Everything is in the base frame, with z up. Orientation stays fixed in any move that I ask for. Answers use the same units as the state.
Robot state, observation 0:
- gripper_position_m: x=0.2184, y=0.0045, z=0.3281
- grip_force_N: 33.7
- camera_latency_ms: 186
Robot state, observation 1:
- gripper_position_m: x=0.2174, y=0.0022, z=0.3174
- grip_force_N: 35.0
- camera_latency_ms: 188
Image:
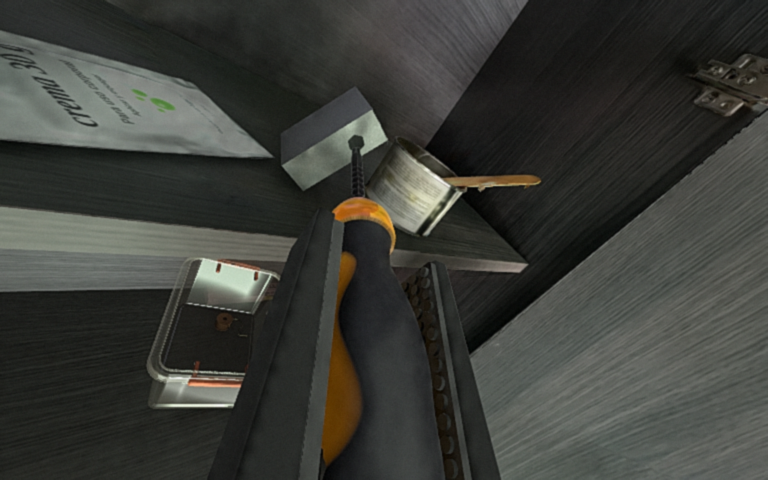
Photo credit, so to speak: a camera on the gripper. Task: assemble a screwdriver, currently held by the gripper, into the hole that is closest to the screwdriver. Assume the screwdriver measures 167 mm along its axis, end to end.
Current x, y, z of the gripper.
x=0.2174, y=0.0022, z=0.3174

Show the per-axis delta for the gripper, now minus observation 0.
x=-0.0010, y=-0.0023, z=-0.0107
